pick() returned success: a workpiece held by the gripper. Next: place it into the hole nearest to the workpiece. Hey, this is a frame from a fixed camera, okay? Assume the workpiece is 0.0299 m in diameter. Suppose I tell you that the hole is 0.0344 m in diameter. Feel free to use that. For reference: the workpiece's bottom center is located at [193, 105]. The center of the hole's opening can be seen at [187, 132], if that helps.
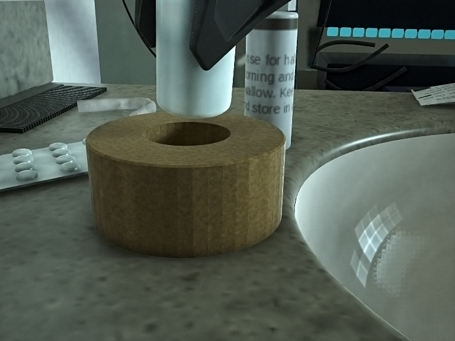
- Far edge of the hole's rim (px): [187, 121]
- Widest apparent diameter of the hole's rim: 87 px
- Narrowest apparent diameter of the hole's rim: 24 px
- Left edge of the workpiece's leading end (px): [157, 103]
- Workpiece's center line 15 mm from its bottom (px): [195, 69]
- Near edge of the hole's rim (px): [187, 145]
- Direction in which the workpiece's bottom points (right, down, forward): [-0.07, 0.86, 0.51]
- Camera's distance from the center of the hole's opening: 19.0 cm
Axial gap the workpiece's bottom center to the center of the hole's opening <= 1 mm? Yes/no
No
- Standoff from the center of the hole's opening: 9.3 mm
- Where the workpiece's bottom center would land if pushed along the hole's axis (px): [194, 127]
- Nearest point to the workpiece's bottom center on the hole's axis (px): [186, 109]
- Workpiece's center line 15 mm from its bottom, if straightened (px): [193, 67]
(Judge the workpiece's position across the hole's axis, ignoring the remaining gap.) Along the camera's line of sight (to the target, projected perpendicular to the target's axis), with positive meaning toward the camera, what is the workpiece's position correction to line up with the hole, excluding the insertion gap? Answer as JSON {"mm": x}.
{"mm": 8.5}
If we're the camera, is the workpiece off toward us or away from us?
away from us
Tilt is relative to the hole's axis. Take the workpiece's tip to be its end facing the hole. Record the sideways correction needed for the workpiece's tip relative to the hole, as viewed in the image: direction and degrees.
Right, 3°
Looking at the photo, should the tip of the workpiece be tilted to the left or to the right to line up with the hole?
To the right.
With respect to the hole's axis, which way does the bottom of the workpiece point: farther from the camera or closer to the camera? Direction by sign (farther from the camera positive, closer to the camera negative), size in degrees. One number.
11
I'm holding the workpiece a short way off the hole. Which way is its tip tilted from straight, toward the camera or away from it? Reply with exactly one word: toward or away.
away
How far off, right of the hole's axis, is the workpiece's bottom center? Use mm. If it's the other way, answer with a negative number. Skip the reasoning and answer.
2.8
